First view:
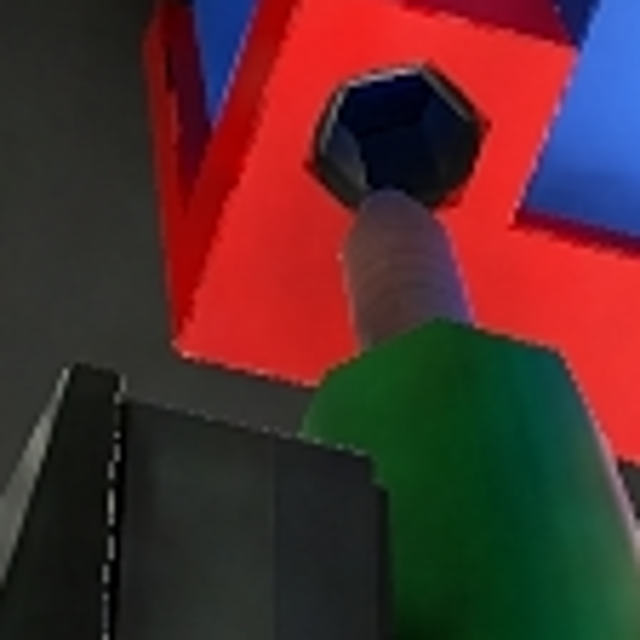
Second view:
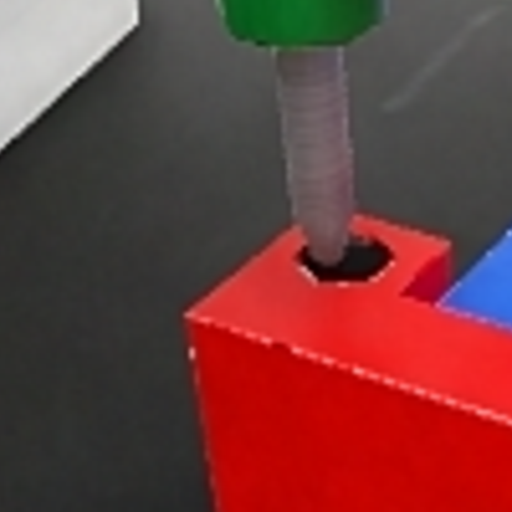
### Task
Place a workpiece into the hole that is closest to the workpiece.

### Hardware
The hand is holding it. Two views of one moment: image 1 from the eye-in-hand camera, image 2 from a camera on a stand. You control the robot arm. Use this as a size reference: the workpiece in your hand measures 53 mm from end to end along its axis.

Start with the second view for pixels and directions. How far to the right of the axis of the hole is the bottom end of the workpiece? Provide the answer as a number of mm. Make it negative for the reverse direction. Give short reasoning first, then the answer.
Leading end at (328, 258), hole at (345, 256)
Gap along the axis ≈ 1.7 mm
Pushed straight in, it lands at (329, 272)
Its miss has a component of 17.0 px left
Scale that way ≈ 10.01 px/mm
Offset = 17.0 / 10.01 = 1.7 mm
Answer: -1.7
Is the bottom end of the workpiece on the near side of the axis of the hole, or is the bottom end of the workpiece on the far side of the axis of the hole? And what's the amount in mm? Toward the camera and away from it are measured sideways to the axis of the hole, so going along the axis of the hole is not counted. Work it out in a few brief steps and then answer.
The second view: leading end at (328, 258), hole at (345, 256)
The first view: leading end at (386, 210), hole at (397, 143)
Let g be the gap along the axis, d the offset away from the second view's camera, and s the offset to the right in the second view
s ≈ -1.7 mm
In the second view it looks -0.1 mm out along the axis: 0.85 g + 0.52 d = -0.1
In the first view it looks 3.3 mm out along the axis: 0.46 g - 0.89 d = 3.3
Solving: g = 1.6 mm, d = -2.9 mm
Answer: near side, 2.9 mm
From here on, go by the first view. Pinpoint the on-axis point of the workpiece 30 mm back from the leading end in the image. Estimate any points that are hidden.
(461, 527)
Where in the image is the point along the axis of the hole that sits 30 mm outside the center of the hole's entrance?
(490, 447)
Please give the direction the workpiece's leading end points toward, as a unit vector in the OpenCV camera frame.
[-0.06, -0.38, 0.92]
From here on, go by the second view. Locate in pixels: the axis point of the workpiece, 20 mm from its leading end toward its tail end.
(309, 64)
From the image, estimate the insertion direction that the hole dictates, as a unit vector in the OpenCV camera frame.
[-0.03, 0.74, 0.67]
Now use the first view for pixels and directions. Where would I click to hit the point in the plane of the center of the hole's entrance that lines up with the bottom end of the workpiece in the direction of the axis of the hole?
(382, 196)
